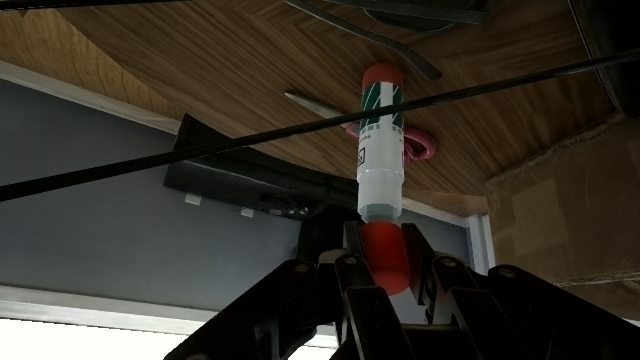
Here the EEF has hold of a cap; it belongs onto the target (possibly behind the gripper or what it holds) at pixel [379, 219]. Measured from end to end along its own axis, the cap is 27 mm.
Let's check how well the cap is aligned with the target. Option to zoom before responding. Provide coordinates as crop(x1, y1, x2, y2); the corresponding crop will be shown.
crop(300, 180, 450, 330)
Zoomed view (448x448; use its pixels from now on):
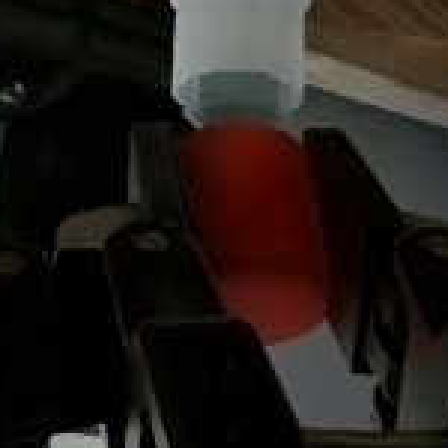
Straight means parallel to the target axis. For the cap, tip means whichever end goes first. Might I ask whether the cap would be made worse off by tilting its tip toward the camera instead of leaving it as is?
No
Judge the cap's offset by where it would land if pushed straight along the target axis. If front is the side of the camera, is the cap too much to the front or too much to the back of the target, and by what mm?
Too much to the front, 2.4 mm.
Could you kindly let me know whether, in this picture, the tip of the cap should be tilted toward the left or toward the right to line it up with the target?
The tip should be tilted toward the right.
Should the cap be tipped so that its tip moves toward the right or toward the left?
Its tip should move toward the right.
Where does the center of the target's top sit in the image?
(236, 119)
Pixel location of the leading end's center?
(231, 171)
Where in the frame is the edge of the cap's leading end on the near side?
(228, 121)
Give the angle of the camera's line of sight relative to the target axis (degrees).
69.3 degrees
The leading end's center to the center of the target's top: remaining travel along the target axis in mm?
10.4 mm
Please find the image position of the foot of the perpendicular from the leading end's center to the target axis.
(234, 175)
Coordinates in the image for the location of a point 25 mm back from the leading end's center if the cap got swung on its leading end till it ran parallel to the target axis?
(226, 320)
